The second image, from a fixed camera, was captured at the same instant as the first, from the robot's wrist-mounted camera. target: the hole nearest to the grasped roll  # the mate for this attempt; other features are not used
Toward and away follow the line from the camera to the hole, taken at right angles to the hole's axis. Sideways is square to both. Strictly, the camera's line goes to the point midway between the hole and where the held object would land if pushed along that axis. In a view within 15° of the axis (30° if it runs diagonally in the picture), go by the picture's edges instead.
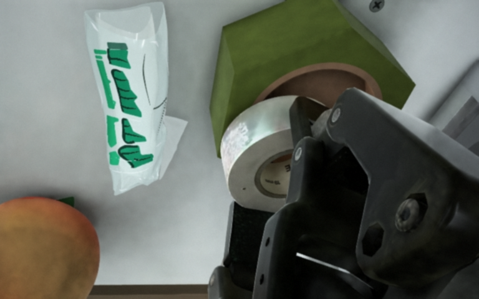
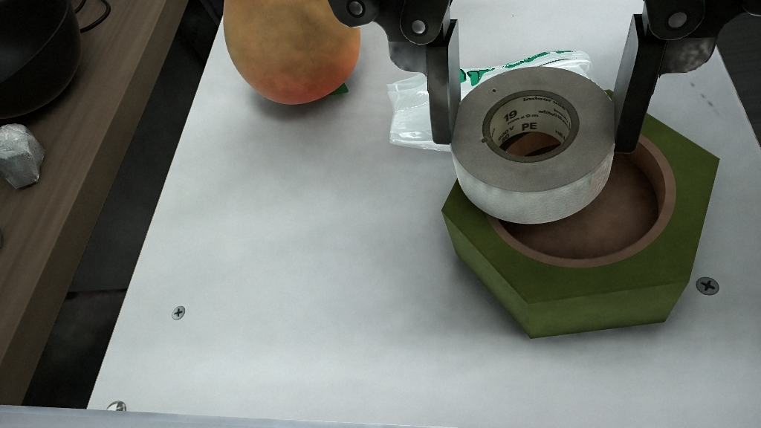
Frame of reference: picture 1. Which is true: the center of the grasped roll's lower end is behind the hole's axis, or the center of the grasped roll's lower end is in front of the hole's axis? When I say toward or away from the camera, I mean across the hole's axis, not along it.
Behind
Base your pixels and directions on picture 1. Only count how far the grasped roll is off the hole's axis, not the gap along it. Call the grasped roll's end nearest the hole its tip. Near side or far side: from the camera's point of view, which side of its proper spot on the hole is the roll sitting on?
Far side
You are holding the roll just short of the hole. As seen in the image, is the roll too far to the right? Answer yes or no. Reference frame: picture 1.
No
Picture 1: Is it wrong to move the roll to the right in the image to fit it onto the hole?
No
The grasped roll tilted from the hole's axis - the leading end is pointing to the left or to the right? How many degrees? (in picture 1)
Left, 1 degree
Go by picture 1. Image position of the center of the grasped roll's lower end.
(279,143)
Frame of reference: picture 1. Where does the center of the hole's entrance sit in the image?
(313,123)
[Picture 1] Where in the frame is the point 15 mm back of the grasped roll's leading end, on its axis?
(287,166)
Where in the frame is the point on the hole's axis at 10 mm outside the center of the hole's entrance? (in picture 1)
(320,138)
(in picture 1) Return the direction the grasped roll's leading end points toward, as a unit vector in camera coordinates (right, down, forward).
[-0.17, -0.69, 0.70]
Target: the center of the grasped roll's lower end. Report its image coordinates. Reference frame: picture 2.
(530,159)
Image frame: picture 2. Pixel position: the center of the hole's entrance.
(572,185)
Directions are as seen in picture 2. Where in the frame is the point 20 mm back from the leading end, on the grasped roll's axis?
(529,124)
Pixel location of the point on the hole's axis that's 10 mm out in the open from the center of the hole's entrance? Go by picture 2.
(573,168)
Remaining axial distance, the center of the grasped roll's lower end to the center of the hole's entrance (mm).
1 mm
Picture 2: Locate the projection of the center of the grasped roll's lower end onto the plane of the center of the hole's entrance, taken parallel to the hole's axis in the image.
(530,161)
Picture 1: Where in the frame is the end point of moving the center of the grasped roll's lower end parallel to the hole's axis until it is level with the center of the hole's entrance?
(278,141)
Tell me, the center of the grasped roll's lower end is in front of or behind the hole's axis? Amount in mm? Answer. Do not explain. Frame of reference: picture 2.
Behind, 11 mm
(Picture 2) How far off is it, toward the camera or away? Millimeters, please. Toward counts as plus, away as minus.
-11 mm
